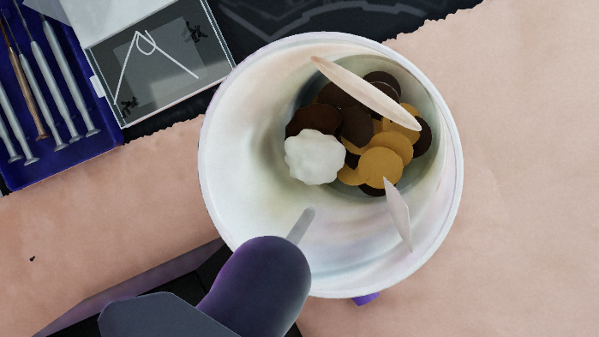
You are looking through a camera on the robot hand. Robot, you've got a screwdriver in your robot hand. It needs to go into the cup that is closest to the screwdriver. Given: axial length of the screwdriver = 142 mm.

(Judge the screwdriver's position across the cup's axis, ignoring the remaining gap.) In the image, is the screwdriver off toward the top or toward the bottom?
Bottom
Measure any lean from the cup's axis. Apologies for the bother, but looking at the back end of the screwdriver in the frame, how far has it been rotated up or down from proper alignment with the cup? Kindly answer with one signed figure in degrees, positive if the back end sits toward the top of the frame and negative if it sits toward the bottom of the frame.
-2°
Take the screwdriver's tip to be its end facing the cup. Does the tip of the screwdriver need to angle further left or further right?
Further right
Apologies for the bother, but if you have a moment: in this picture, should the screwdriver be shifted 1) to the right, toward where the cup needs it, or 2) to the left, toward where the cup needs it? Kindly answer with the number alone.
1
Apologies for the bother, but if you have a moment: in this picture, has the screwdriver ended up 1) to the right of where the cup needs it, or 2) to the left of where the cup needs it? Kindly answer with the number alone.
2
